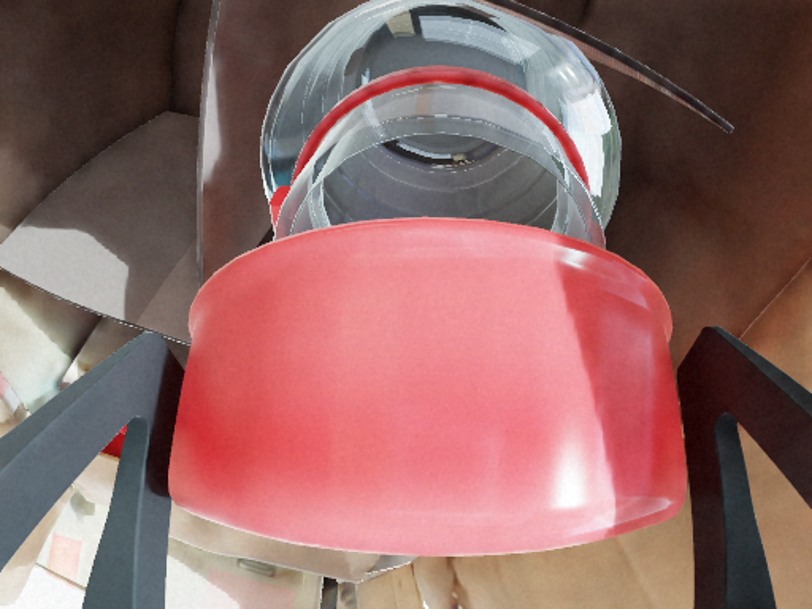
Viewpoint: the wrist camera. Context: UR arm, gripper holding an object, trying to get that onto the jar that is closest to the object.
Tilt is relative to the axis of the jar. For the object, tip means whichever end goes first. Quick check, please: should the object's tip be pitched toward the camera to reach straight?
No
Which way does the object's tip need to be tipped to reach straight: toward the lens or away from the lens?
Away from the lens, by 20.4°.
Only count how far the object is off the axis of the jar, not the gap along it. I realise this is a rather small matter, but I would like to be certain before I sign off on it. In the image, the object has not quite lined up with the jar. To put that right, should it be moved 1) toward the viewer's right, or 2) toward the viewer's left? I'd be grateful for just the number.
1
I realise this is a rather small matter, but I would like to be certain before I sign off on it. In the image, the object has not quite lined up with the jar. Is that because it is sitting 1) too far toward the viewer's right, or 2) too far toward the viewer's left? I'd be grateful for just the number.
2
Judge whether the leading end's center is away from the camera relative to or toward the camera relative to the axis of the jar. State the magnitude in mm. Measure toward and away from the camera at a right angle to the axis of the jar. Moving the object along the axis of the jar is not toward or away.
0.6 mm away
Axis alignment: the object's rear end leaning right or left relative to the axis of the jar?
Right
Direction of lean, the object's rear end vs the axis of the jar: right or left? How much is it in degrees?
1.9° right
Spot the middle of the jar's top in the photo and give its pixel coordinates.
(438, 285)
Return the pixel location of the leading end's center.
(429, 366)
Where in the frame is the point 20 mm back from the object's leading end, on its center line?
(428, 450)
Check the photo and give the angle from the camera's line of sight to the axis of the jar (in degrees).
39.5
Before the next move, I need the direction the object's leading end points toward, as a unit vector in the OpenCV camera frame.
[0.03, -0.89, 0.46]
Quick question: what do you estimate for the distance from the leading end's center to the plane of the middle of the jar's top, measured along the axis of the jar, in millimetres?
29.4
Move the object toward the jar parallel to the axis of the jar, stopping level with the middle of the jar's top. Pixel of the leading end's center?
(433, 286)
